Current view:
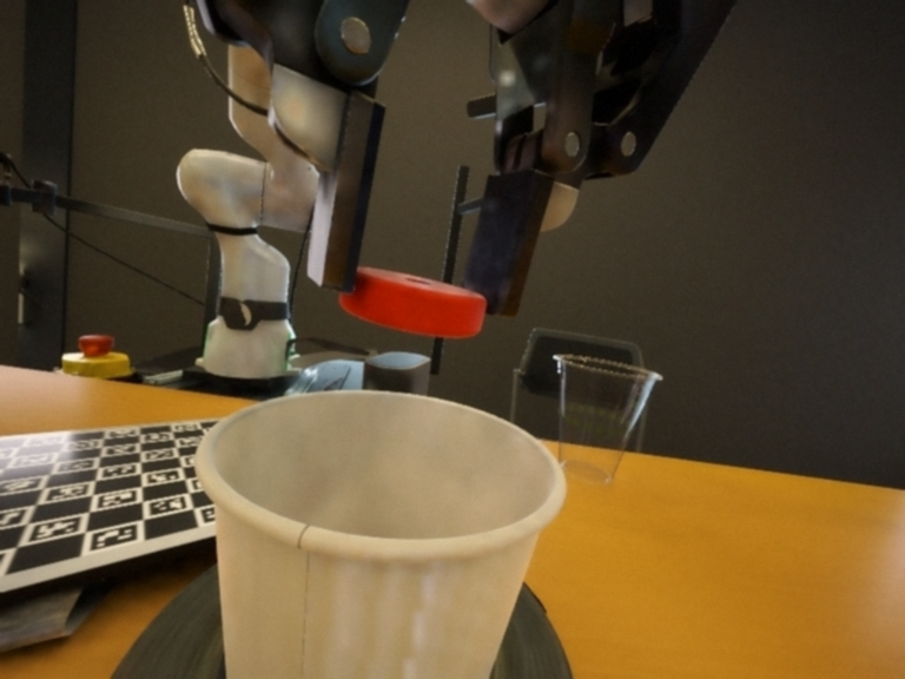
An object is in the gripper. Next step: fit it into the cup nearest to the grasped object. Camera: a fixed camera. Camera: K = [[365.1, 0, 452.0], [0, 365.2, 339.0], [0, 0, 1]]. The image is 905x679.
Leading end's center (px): x=410, y=318
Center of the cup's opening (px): x=396, y=437
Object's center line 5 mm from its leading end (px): x=414, y=299
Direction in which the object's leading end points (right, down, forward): [-0.22, 0.95, 0.21]
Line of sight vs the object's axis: 80°
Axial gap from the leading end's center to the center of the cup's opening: 33 mm
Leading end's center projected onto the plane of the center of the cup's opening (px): x=394, y=436
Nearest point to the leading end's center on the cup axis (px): x=413, y=318
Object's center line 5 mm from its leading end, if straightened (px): x=413, y=299
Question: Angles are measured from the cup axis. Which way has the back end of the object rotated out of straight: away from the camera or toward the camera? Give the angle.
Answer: Toward the camera, 6°
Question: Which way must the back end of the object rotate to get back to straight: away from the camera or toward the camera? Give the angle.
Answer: Away from the camera, 6°
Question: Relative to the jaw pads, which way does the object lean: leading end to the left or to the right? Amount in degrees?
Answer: 0°
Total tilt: 7°
